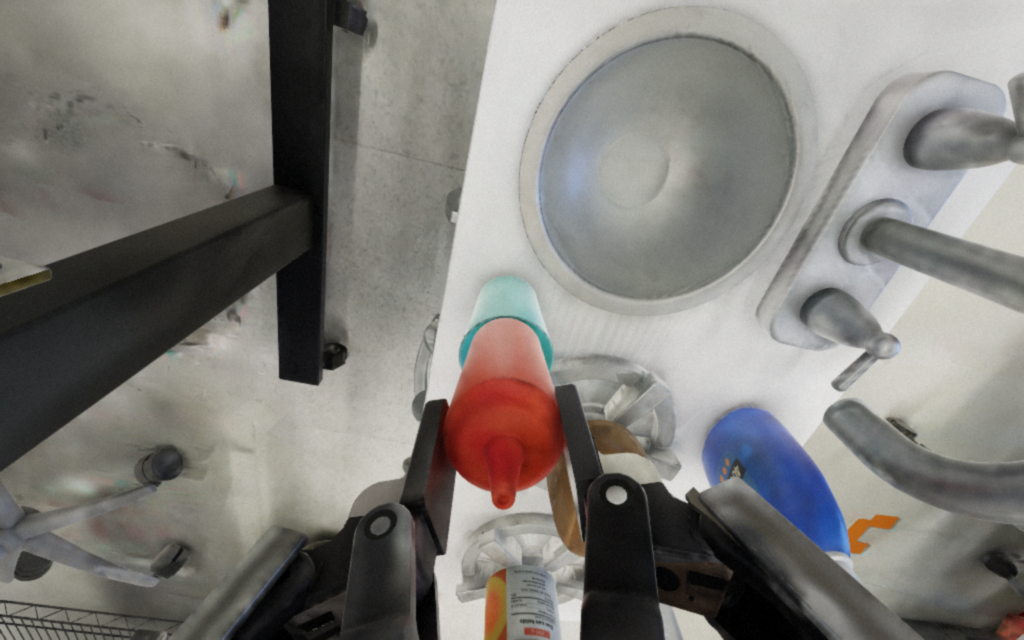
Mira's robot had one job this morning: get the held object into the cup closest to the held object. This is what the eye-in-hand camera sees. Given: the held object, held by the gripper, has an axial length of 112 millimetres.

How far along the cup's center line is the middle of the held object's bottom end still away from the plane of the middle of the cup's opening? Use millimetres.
7.1 mm

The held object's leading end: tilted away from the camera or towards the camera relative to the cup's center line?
away

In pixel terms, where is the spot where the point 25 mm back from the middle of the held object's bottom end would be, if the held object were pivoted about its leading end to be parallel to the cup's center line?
(505,382)

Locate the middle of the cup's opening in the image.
(506,358)

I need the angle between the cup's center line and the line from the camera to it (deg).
33

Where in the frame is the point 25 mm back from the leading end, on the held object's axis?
(505,368)

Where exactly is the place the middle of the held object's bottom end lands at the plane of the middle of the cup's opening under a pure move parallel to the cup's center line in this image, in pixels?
(505,344)

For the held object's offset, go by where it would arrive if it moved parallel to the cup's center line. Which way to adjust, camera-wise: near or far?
Far.

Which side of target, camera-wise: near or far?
Near.

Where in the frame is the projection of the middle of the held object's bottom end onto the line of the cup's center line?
(506,366)

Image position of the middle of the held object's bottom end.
(505,351)

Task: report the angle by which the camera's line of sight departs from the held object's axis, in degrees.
17

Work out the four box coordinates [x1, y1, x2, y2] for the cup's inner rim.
[460, 317, 552, 395]

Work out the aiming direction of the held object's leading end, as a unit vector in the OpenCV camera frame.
[-0.01, -0.21, 0.98]
